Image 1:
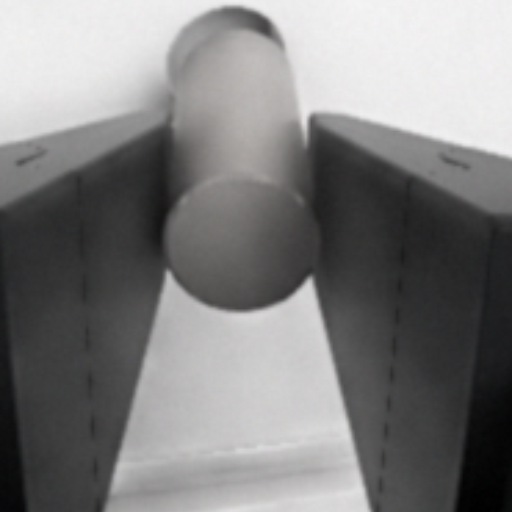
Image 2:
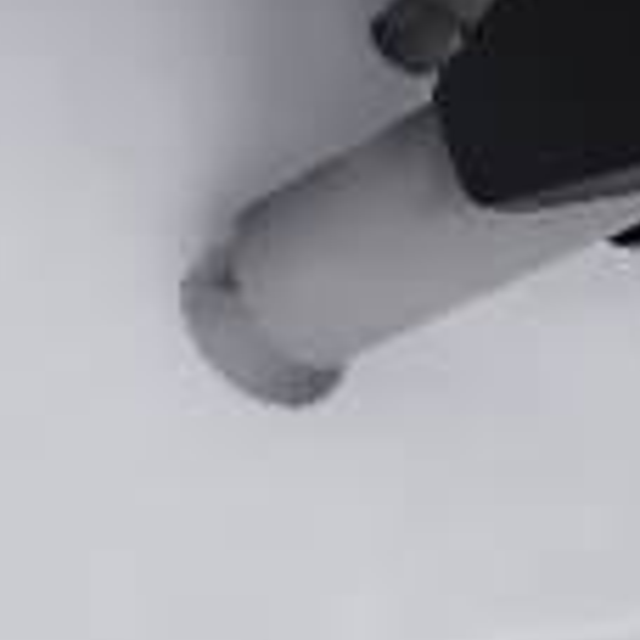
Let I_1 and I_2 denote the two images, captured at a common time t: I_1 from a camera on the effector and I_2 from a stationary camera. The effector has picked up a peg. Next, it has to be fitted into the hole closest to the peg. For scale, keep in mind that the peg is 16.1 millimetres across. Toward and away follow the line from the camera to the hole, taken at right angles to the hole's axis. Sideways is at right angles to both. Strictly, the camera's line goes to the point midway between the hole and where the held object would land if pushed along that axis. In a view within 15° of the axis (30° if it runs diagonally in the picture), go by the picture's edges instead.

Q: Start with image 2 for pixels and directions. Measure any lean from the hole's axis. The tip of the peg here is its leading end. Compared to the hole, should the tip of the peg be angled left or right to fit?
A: Right.
